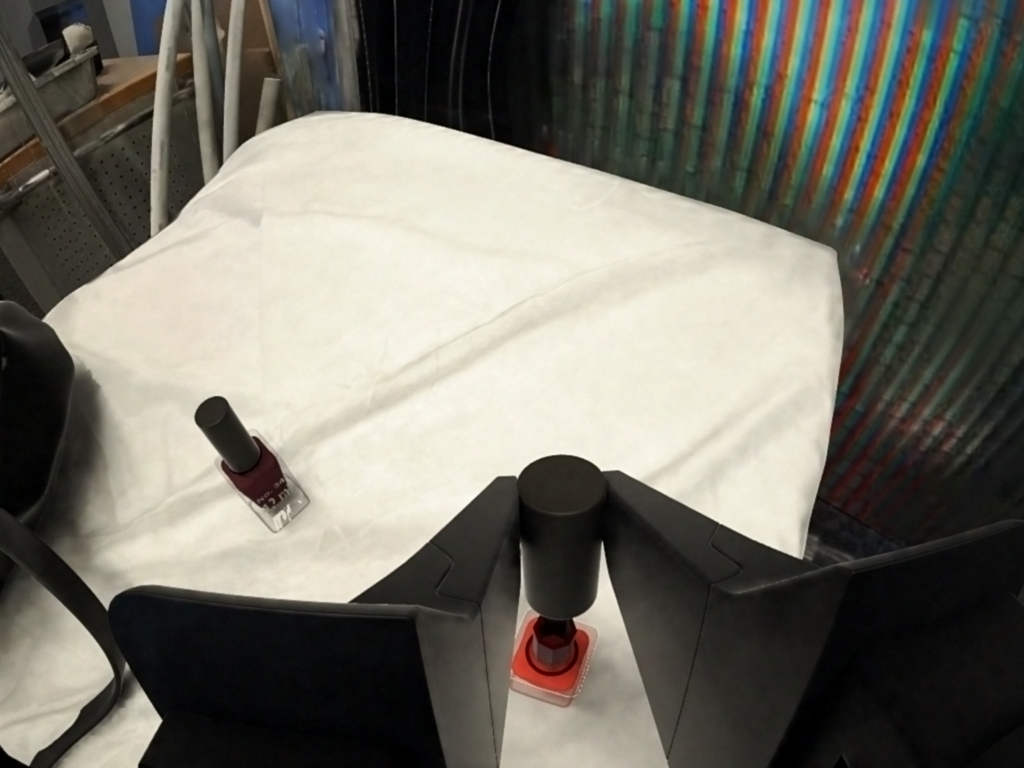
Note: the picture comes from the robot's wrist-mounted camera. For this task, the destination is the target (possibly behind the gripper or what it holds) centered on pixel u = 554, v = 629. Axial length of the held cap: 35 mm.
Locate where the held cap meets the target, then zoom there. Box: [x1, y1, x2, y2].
[420, 440, 700, 720]
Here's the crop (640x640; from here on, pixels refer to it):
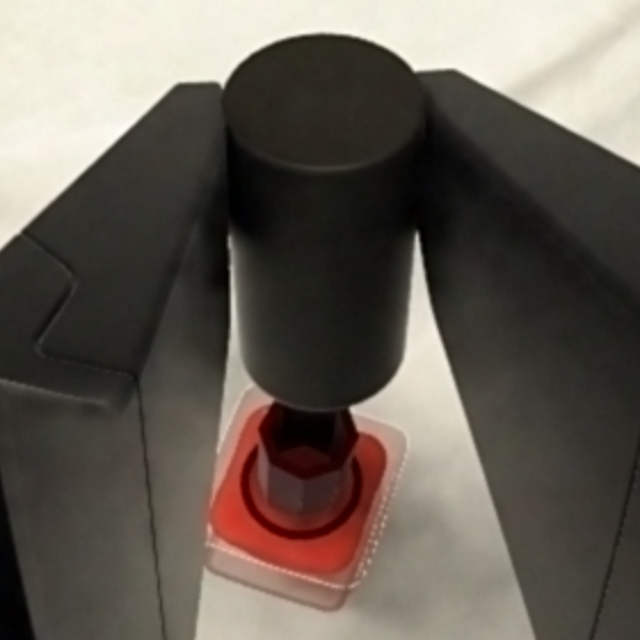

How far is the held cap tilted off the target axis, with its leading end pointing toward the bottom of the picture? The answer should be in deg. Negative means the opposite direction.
17

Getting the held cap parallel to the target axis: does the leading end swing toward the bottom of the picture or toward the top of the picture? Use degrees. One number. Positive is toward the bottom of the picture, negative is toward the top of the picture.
-17

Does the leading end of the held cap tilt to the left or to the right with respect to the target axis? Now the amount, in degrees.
1° right

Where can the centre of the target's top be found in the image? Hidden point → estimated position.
(308, 432)

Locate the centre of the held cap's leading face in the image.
(322, 343)

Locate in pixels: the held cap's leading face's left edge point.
(238, 346)

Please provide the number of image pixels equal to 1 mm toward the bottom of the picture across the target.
7.4

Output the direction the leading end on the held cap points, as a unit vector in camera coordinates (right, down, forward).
[0.06, 0.84, 0.53]

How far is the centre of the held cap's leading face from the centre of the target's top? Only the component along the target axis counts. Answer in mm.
Can't tell exactly when looking along the axis: about 32 to 49 mm. A look from the side would settle it.

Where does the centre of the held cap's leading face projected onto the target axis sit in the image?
(320, 349)

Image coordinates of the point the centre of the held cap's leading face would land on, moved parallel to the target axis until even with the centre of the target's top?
(310, 428)

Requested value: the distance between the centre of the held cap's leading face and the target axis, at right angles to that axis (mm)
1
